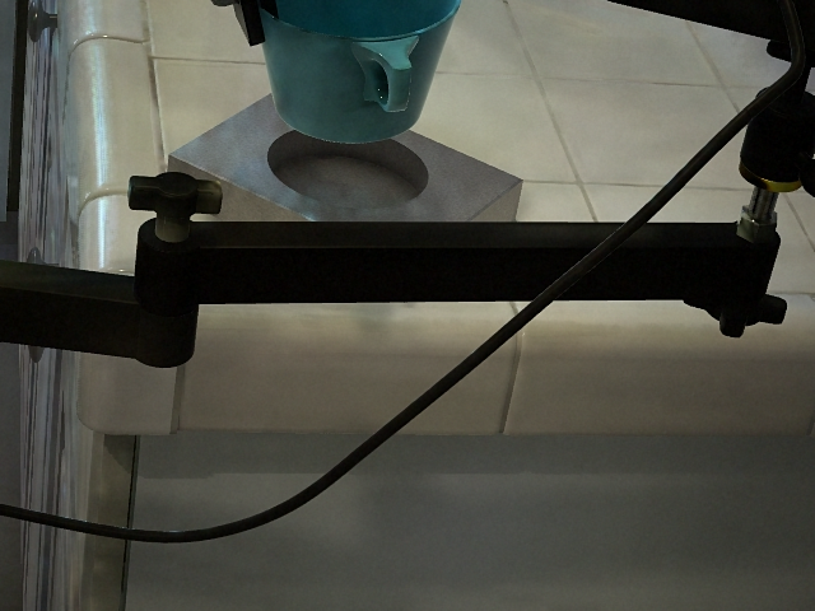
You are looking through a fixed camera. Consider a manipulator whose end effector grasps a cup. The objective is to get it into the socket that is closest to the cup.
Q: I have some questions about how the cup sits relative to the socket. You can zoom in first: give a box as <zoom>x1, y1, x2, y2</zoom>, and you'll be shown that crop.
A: <zoom>130, 0, 510, 380</zoom>
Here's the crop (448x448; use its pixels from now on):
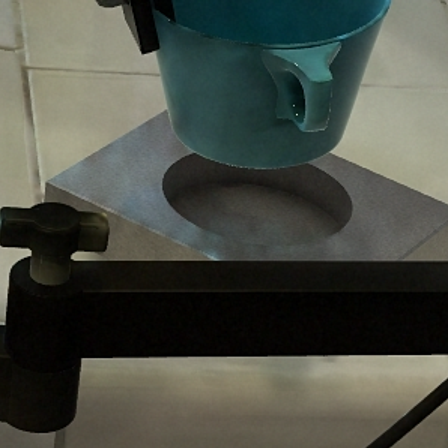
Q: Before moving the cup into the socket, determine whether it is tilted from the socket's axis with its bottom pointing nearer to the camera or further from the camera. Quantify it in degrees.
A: 1° further
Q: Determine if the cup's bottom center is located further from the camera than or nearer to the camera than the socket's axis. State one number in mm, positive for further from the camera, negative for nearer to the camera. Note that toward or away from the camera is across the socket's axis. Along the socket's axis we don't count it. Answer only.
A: -11.8
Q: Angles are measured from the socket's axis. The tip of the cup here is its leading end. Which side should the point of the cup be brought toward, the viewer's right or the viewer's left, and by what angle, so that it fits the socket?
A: The viewer's left, 5°
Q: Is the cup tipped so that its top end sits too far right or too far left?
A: left
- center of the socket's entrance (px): (257, 194)
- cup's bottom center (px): (257, 128)
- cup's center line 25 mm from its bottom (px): (260, 73)
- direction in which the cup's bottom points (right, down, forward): [-0.06, 0.81, 0.58]
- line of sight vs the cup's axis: 60°
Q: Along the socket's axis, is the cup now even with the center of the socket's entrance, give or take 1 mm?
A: no
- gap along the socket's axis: 37.4 mm
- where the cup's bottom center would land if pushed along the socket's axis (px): (245, 207)
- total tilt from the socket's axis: 5°
